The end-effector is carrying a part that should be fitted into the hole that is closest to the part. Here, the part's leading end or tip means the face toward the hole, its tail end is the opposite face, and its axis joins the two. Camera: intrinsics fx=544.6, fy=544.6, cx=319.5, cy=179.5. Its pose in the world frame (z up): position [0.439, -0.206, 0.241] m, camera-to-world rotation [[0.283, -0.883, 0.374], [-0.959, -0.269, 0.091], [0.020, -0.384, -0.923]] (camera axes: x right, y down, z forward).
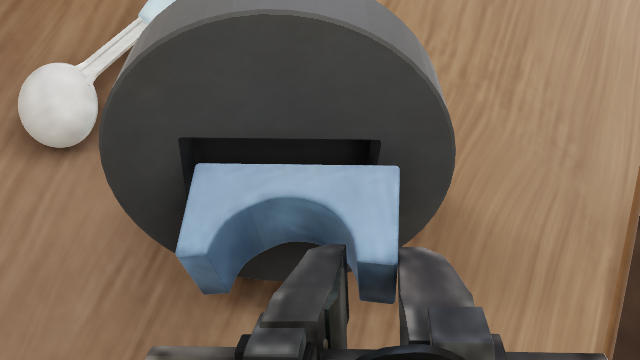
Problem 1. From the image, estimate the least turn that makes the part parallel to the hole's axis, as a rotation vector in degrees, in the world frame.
[-1, 15, 6]
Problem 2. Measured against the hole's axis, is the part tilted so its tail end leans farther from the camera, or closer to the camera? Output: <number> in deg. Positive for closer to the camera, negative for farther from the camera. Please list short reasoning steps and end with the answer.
If it were straight, the part would be seen about 43° from end-on
It's seen about 58° from end-on
Its tail end leans 58 - 43 = 15° farther from the camera, so its leading end points closer to the camera
Answer: -15
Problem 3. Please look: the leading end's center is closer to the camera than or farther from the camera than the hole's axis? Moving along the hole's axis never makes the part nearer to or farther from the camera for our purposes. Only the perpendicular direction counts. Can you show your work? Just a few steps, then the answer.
Leading end at (300, 189), hole at (279, 175)
Gap along the axis ≈ 9.1 mm
Pushed straight in, it lands at (300, 170)
Its miss has a component of 5.8 px closer to the camera
Scale that way ≈ 2.25 px/mm
Offset = 5.8 / 2.25 = 2.6 mm
Answer: Closer
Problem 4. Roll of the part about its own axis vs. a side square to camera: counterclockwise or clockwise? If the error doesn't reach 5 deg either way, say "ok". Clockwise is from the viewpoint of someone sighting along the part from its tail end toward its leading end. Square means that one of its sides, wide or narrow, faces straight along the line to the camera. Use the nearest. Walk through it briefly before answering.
Across its leading end, its midline runs from (205, 187) to (400, 191)
Square to the camera, that would run from (201, 174) to (397, 204)
So it's rolled about 14° counterclockwise
Answer: Counterclockwise
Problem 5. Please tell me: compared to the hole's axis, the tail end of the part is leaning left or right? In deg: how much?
Left, 6 deg
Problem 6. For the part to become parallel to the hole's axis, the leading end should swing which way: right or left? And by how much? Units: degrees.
Left, 6 deg
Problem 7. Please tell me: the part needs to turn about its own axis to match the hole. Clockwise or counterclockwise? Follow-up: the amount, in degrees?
Clockwise, 8 deg
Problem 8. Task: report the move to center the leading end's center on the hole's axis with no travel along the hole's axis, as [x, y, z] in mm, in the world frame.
[-2.9, 6.5, -2.0]
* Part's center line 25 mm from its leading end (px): (289, 261)
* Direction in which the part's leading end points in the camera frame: [0.11, -0.83, 0.55]
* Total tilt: 16 deg
